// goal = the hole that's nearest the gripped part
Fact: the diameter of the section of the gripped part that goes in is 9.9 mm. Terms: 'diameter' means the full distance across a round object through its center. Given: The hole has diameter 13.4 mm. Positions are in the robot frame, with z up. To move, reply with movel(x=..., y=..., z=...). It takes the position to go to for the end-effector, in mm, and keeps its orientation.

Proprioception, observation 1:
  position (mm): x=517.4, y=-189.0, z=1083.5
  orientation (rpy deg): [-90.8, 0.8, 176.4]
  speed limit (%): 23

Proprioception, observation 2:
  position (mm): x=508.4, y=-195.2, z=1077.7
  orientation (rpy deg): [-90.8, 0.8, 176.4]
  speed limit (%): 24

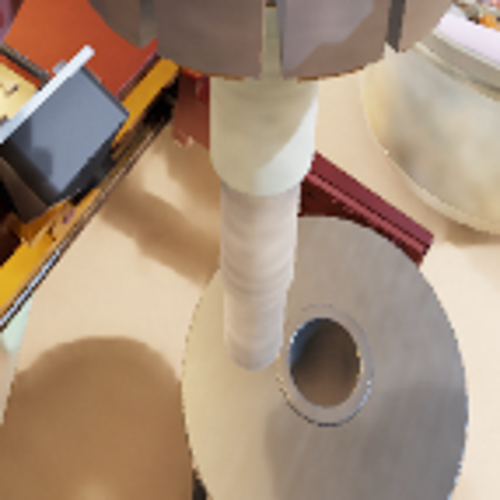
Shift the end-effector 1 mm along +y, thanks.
movel(x=508.4, y=-194.2, z=1077.7)
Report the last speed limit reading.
24%
